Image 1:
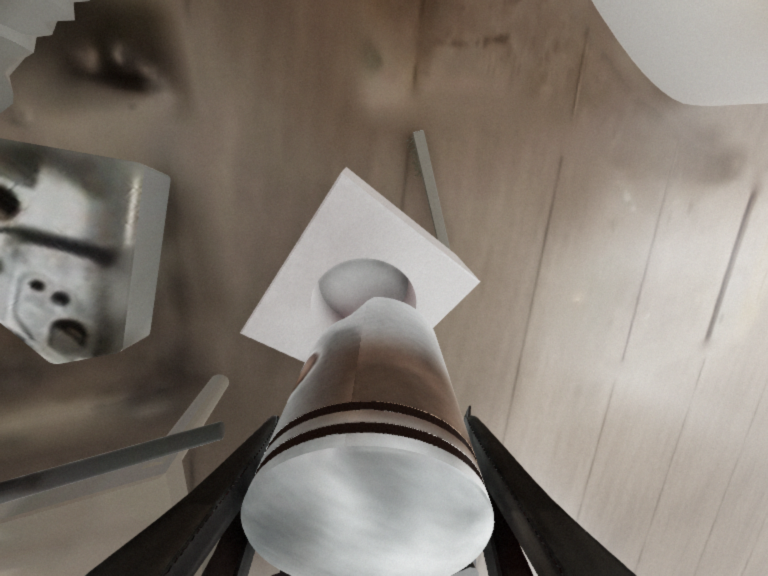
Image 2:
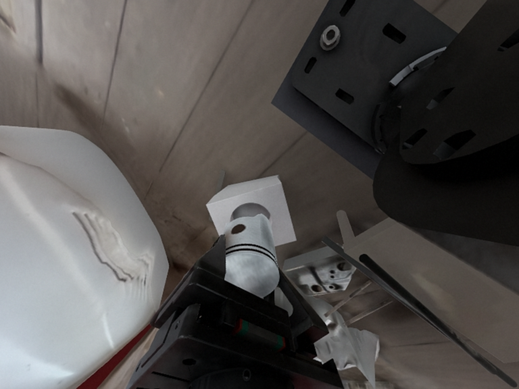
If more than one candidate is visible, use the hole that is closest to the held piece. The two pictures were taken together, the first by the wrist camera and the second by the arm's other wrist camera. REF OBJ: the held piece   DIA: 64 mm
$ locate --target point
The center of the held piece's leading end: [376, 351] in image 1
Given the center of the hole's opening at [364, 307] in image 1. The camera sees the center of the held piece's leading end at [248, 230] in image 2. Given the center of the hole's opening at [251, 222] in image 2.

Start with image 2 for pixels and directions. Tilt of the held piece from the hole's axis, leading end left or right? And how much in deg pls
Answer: left, 0.9°
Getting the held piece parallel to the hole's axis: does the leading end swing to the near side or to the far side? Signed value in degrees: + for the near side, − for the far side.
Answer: -7.5
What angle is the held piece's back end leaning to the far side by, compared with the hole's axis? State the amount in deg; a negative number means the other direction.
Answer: +7.5
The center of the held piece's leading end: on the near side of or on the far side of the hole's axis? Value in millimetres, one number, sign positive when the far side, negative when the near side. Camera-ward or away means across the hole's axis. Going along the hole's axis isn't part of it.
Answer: -6.7
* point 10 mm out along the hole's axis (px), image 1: [364, 316]
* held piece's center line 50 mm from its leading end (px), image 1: [372, 441]
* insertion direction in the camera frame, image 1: [-0.08, -0.48, 0.88]
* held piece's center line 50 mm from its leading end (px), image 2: [246, 258]
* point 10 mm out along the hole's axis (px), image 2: [250, 225]
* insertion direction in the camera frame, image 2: [-0.03, -0.28, 0.96]
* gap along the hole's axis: 37.3 mm
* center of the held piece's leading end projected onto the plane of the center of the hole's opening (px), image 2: [249, 218]
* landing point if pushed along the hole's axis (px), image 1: [373, 312]
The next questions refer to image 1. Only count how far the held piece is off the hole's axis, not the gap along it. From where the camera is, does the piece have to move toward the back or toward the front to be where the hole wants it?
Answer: front
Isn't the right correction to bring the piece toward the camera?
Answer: Yes
